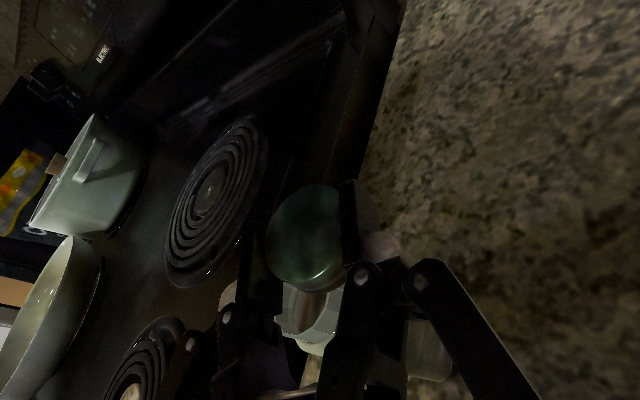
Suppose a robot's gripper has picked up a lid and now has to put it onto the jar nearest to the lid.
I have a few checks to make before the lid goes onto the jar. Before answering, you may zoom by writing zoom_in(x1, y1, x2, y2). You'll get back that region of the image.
zoom_in(230, 90, 540, 400)
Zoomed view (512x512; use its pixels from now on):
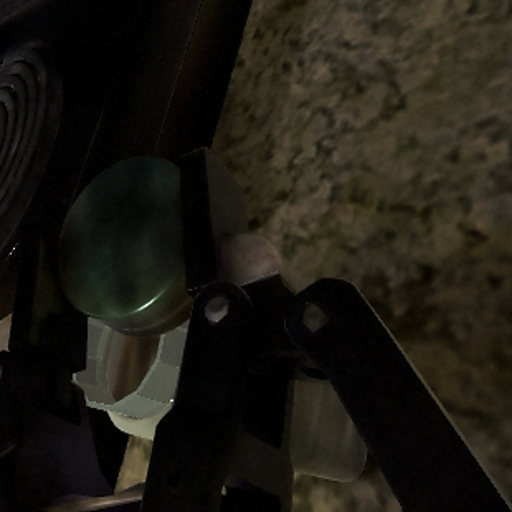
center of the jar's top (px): (115, 337)
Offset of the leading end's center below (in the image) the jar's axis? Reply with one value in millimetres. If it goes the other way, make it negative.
-25.0
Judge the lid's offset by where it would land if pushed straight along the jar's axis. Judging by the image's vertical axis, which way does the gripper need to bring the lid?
Down
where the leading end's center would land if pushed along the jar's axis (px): (169, 262)
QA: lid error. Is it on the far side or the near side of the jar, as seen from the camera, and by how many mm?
Near side, 9.0 mm
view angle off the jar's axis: 50°
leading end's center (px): (153, 254)
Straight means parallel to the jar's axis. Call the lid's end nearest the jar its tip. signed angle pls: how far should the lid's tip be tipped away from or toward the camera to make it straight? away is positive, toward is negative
-11°
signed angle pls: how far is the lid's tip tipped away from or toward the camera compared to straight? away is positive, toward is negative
+11°
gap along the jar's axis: 6.4 mm
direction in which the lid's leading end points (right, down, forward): [0.54, 0.43, 0.72]
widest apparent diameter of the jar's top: 143 px
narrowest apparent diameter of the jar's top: 88 px
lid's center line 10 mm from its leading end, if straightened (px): (127, 241)
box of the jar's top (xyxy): [71, 272, 166, 410]
